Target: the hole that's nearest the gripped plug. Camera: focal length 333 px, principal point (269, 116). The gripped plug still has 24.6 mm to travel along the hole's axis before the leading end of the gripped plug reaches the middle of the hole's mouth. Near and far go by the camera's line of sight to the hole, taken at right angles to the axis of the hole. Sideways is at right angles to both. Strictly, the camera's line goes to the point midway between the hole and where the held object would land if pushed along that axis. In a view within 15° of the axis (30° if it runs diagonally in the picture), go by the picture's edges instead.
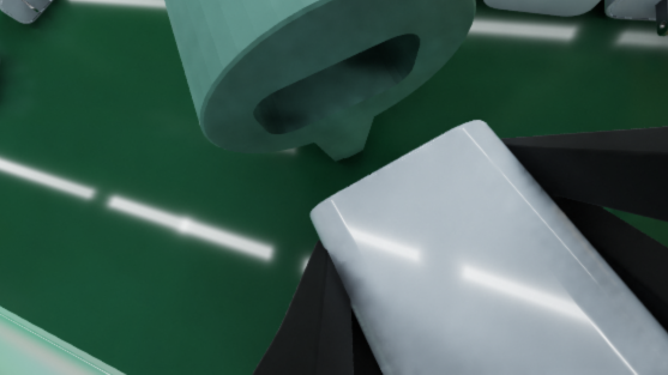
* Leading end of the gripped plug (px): (393, 174)
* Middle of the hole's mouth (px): (336, 91)
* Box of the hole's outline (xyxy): [254, 34, 419, 134]
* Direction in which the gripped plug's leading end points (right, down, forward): [-0.37, -0.79, 0.49]
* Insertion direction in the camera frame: [-0.33, -0.85, 0.41]
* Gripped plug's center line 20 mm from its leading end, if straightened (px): (440, 262)
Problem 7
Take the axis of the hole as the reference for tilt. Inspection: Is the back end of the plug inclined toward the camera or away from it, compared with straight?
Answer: The back end is inclined 4.3° toward the camera.
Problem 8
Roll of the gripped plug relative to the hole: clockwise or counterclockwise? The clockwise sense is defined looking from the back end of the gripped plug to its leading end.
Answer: Counterclockwise
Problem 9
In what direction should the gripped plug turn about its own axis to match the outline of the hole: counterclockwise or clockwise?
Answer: Clockwise
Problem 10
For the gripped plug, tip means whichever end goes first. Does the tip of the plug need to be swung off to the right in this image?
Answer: Yes.
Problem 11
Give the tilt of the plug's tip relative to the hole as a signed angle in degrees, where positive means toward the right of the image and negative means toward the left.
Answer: -4.6°
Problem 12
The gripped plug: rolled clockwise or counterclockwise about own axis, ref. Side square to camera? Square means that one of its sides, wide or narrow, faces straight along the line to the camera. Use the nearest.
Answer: Counterclockwise
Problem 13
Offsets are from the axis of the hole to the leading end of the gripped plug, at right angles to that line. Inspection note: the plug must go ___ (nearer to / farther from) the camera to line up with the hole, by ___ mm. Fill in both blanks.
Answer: Nearer to, 1.7 mm
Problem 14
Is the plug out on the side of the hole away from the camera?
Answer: Yes
